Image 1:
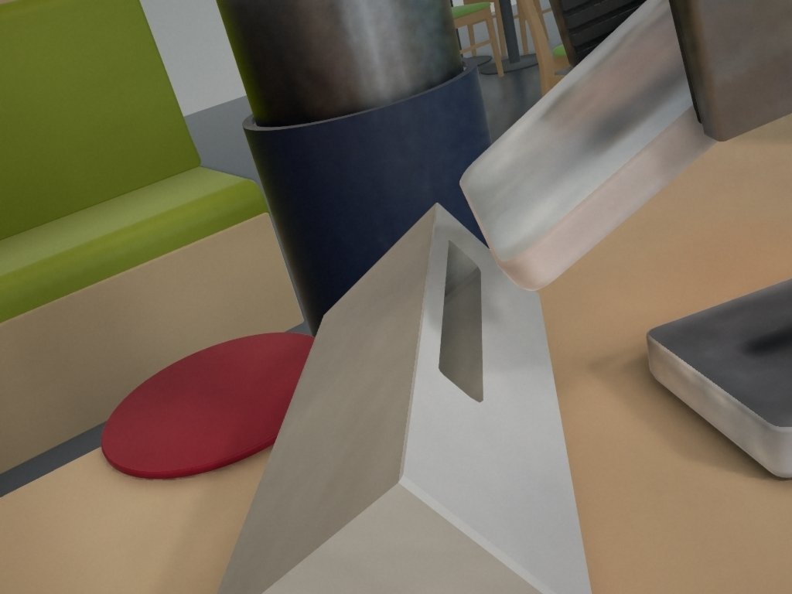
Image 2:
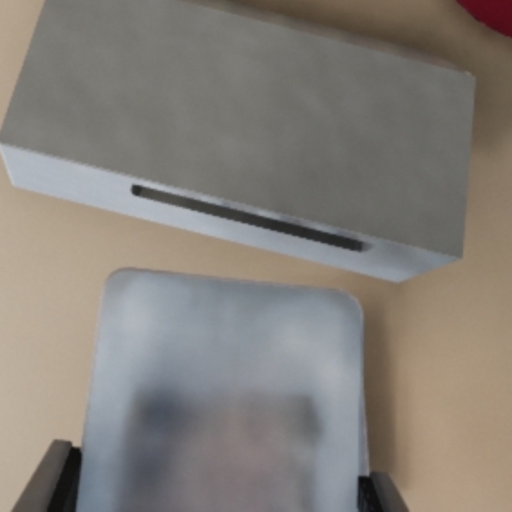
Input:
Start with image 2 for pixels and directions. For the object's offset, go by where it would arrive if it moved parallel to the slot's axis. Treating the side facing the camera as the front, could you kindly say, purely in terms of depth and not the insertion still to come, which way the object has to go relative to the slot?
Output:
Toward the back
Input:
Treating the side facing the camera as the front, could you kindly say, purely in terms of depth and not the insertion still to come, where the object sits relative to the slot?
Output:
In front of it
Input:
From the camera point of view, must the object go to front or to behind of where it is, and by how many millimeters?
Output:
To behind, 11 mm
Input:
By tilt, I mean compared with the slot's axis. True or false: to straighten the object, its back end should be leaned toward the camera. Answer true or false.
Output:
true
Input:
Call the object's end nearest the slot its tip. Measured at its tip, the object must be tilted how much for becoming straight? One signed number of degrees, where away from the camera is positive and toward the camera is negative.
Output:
+5°
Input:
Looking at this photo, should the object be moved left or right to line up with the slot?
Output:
It should be moved right.
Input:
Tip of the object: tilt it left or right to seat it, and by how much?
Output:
Right by 7°
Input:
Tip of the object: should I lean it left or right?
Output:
Right.
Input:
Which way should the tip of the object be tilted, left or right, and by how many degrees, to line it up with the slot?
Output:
Right, 7 degrees
